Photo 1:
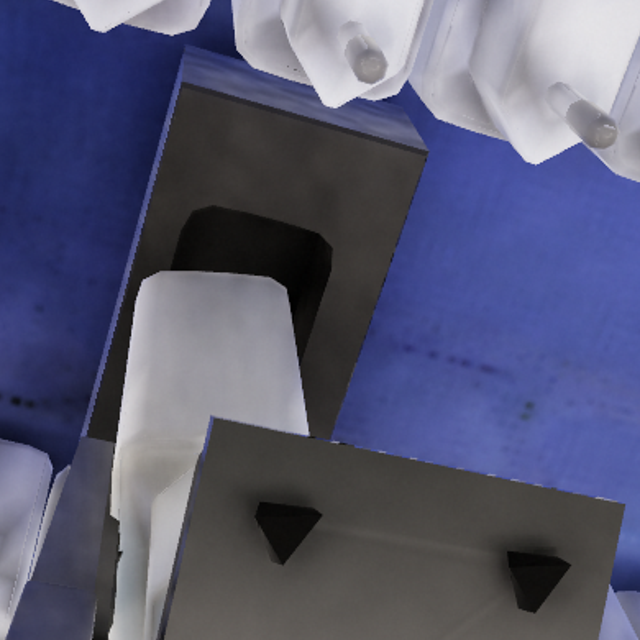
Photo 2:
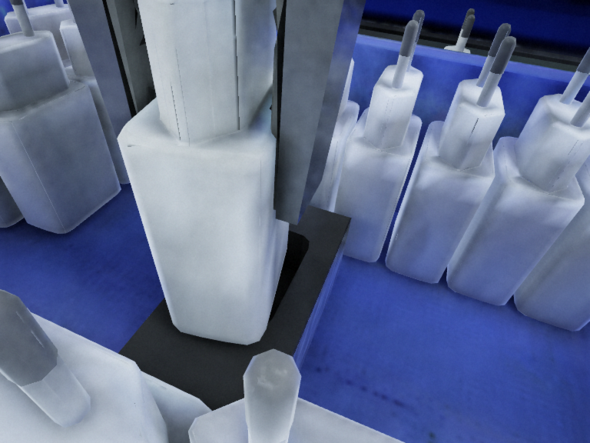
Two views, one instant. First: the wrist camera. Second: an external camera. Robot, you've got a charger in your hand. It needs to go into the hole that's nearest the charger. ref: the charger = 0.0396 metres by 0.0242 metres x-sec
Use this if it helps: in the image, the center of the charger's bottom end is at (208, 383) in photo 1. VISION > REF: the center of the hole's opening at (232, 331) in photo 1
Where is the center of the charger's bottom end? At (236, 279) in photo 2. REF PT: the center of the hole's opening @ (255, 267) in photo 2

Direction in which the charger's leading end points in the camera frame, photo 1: [-0.09, -0.38, 0.92]
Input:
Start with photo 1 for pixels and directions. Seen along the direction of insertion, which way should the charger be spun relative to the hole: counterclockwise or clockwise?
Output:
It should be spun clockwise.
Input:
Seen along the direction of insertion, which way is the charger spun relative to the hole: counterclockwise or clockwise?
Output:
It's spun counterclockwise.
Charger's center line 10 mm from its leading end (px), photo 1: (208, 412)
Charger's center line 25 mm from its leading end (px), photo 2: (232, 214)
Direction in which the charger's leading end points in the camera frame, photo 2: [-0.07, 0.73, 0.68]
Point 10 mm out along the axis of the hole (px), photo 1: (233, 356)
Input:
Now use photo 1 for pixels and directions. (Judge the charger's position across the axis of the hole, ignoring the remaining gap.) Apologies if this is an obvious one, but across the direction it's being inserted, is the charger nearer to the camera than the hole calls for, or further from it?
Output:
further
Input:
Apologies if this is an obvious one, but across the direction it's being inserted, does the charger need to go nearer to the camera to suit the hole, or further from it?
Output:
nearer
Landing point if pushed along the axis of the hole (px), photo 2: (236, 285)
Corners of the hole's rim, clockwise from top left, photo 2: (249, 217), (313, 238), (263, 335), (182, 302)
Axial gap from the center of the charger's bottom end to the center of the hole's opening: 2.8 mm
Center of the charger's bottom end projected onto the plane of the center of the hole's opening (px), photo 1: (208, 375)
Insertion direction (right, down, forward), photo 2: [-0.07, 0.75, 0.66]
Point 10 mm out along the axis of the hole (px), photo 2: (255, 244)
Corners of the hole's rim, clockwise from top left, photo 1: (190, 197), (341, 237), (271, 454), (127, 421)
